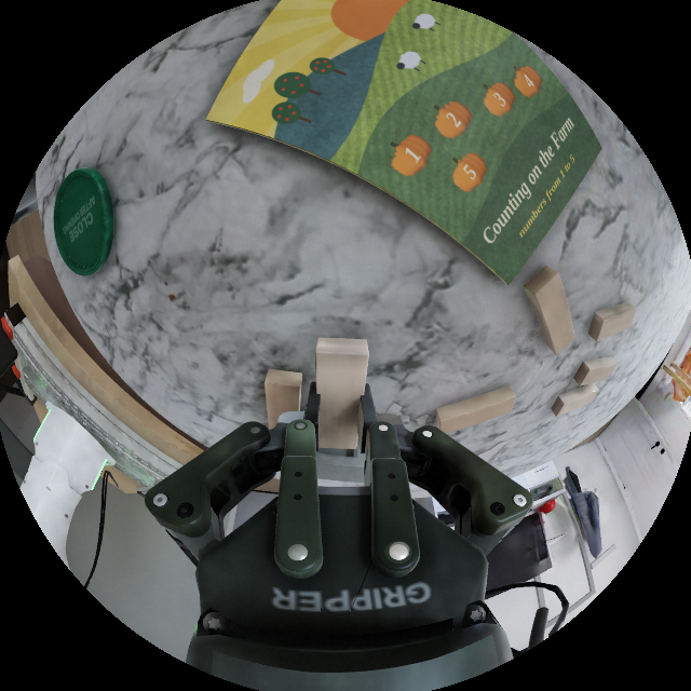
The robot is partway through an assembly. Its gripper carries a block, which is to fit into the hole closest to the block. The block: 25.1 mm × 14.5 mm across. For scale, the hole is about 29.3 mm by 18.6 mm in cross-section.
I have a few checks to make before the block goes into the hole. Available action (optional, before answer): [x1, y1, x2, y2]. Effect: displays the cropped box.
[250, 330, 430, 510]
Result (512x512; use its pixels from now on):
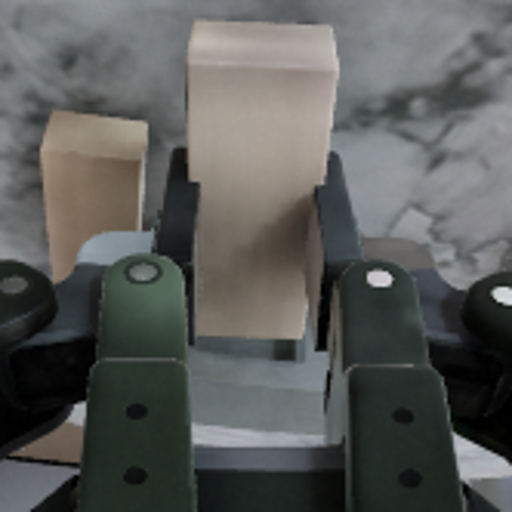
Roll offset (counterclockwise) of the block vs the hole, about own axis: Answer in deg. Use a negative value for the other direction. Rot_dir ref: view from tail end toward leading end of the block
+1
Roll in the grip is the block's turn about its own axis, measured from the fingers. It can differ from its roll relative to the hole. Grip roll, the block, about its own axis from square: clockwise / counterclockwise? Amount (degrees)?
clockwise, 2 degrees
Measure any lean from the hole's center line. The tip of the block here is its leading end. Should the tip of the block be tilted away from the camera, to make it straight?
Yes
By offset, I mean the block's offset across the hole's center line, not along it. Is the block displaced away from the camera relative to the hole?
No
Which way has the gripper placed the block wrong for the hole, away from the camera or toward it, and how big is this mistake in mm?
Toward the camera, 7 mm.
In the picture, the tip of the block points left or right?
right
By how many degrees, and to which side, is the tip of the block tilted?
9° to the right
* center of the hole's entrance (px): (251, 327)
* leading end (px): (249, 314)
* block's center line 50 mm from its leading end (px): (257, 156)
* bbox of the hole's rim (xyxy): [192, 290, 306, 363]
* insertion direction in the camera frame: [-0.18, 0.80, 0.58]
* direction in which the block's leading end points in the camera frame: [-0.05, 0.86, 0.51]
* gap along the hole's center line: 16 mm
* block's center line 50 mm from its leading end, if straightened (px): (291, 175)
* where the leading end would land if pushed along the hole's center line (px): (239, 346)
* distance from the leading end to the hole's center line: 7 mm
